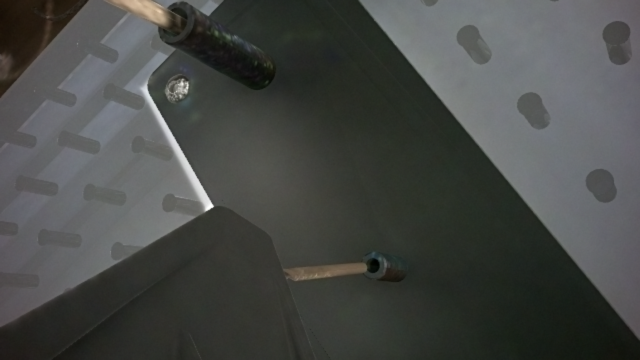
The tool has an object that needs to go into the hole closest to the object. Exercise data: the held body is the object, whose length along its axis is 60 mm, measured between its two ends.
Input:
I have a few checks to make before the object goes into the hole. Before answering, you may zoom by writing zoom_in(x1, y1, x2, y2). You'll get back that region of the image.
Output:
zoom_in(300, 190, 420, 310)
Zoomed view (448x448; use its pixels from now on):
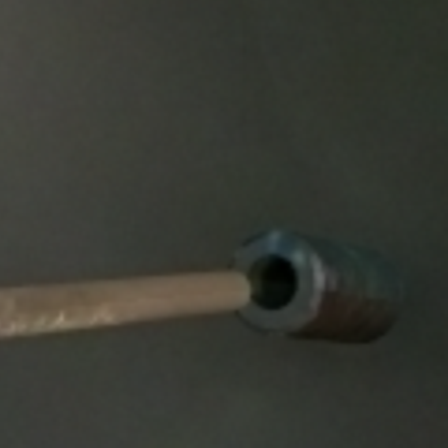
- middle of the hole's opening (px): (272, 282)
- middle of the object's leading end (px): (233, 290)
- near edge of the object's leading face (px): (252, 293)
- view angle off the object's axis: 23 degrees
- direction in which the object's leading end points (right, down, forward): [0.45, 0.08, 0.89]
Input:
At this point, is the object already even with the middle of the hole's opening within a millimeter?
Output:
no
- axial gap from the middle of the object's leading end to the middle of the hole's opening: 0.0107 m
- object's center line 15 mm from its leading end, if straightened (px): (116, 273)
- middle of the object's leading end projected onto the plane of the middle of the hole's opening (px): (305, 300)
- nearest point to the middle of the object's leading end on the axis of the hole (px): (199, 271)
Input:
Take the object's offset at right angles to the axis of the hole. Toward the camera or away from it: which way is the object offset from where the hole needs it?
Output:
Toward
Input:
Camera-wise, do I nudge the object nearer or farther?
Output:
farther
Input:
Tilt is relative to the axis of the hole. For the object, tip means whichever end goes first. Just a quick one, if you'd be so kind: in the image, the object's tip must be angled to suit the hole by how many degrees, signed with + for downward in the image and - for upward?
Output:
+5°
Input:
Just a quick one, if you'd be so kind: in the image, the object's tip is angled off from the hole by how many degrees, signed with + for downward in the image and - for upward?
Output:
-5°
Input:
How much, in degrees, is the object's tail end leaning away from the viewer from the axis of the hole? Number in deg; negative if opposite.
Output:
-1
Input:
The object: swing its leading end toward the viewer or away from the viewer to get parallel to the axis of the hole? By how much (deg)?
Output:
1 degree toward
